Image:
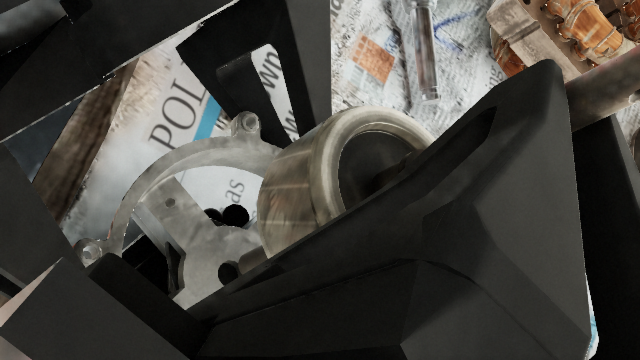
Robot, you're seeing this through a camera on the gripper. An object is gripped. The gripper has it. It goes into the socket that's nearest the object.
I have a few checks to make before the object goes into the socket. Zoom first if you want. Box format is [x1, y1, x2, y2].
[200, 210, 300, 310]
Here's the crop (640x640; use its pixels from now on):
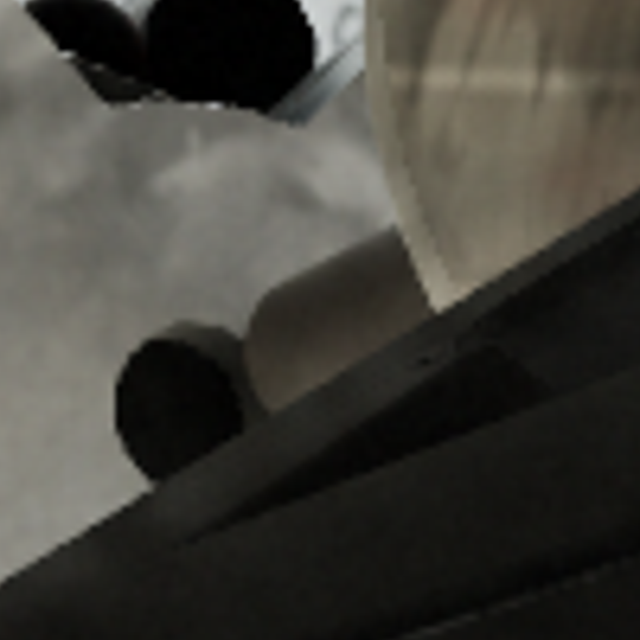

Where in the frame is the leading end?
(318, 357)

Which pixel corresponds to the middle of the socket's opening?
(197, 410)

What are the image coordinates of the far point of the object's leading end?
(383, 330)

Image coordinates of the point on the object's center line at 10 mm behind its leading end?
(429, 302)

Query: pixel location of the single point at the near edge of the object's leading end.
(252, 384)

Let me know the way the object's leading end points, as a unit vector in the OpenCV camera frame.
[-0.57, 0.34, 0.75]

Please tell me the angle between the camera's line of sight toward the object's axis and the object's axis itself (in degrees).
33

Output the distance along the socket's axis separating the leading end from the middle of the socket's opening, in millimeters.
6.5

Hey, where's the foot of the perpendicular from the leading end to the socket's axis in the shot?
(252, 387)

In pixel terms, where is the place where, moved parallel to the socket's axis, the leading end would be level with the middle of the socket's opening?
(263, 380)

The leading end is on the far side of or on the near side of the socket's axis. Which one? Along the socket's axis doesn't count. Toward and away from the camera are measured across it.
far side

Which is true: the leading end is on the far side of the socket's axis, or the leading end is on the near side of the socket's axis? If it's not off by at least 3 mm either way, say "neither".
far side

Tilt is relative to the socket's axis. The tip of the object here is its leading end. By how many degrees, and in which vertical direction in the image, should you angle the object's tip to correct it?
2° up

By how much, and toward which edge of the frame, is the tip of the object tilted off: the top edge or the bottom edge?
2° toward the bottom edge

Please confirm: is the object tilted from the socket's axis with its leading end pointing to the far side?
no

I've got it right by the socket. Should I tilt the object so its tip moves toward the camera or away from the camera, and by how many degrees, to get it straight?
Tip away from the camera, 7°
